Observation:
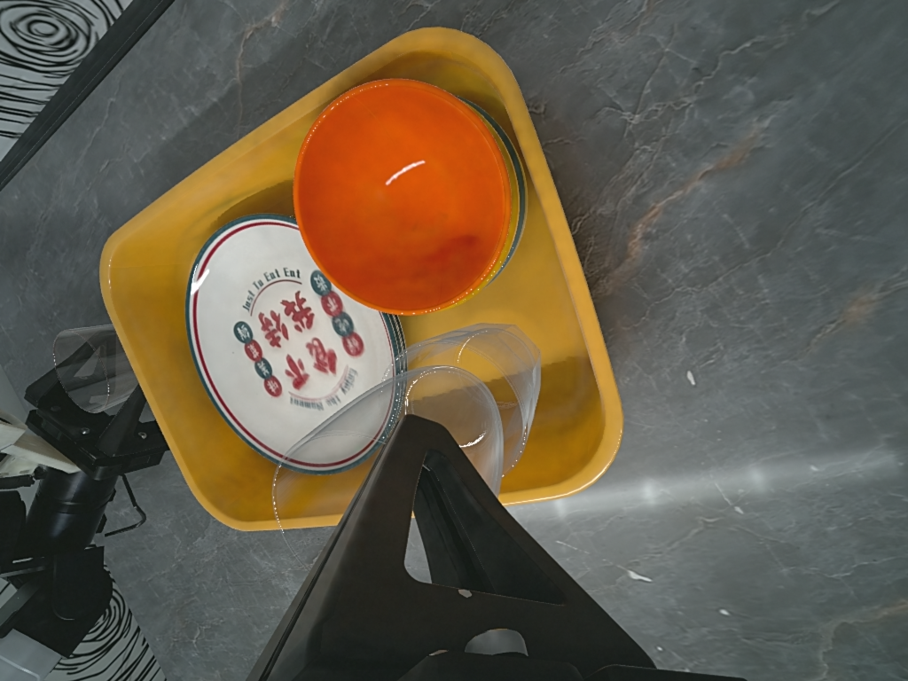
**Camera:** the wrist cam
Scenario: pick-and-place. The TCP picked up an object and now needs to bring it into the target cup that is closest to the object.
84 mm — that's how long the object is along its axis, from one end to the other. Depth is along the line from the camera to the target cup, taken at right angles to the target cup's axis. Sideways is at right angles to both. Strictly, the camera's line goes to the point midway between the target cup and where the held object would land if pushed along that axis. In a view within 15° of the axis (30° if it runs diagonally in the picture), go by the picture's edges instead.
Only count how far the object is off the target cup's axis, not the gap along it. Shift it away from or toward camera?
Away
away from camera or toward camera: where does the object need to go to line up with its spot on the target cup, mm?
away from camera, 11.8 mm
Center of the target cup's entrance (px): [447, 417]
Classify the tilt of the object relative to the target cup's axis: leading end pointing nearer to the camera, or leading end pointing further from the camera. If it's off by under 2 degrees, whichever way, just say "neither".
neither
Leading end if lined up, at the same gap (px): [439, 426]
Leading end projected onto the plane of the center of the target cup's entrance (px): [459, 401]
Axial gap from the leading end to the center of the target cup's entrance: 10.9 mm
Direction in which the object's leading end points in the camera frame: [0.31, -0.34, 0.89]
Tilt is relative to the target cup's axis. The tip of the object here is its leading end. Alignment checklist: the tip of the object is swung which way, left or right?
left
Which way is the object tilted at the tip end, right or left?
Left
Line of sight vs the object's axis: 34 degrees
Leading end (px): [450, 409]
